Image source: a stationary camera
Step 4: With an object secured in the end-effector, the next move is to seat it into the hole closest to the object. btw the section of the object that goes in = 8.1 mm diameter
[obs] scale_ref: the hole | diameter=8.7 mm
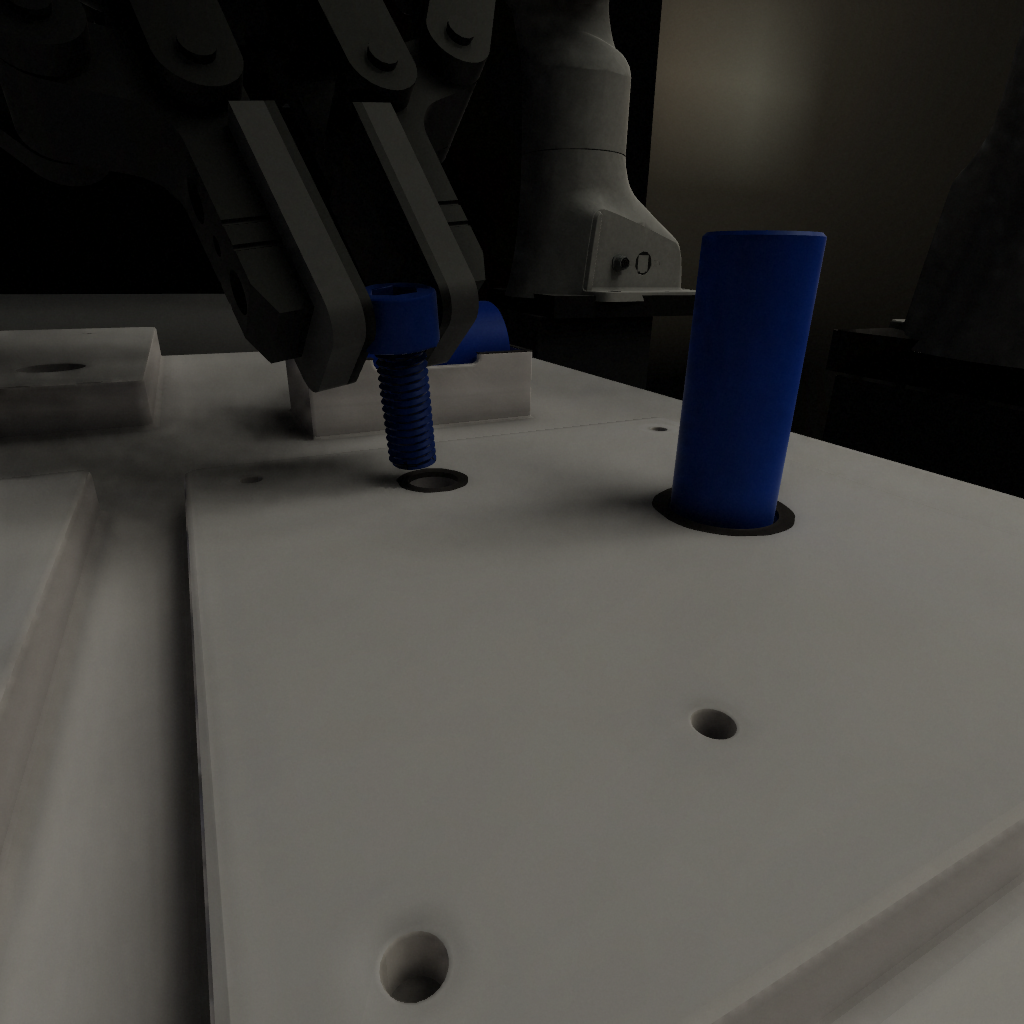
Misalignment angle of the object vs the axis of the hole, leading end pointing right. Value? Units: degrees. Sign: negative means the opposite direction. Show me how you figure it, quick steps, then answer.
Leading end at (413, 459)
20 mm back along its center line: (399, 345)
If it were straight, that would be at (407, 341)
The difference has a component of 7.6 px left
At about 6.33 px/mm, that's 7.6 / 6.33 = 1.2 mm
Its top leans asin(1.2 / 20) = 3° that way, so its leading end points right
So: 3

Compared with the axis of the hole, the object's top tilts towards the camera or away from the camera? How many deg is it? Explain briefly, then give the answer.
Leading end at (413, 459)
20 mm back along its center line: (399, 345)
If it were straight, that would be at (407, 341)
The difference has a component of 2.4 px towards the camera
At about 0.79 px/mm, that's 2.4 / 0.79 = 3.0 mm
Its top leans asin(3.0 / 20) = 9° that way, so its leading end points away from the camera
So: 9° towards

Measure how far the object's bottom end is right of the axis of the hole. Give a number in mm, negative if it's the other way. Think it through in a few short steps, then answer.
Leading end at (413, 459), hole at (433, 479)
Gap along the axis ≈ 3.8 mm
Pushed straight in, it lands at (413, 480)
Its miss has a component of 19.2 px left
Scale that way ≈ 5.7 px/mm
Offset = 19.2 / 5.7 = 3.4 mm
So: -3.4
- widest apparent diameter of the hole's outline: 50 px
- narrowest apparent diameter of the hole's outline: 16 px
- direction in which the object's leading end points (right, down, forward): [0.02, 0.86, 0.52]
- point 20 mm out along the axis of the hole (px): (429, 365)
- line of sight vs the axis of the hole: 71°
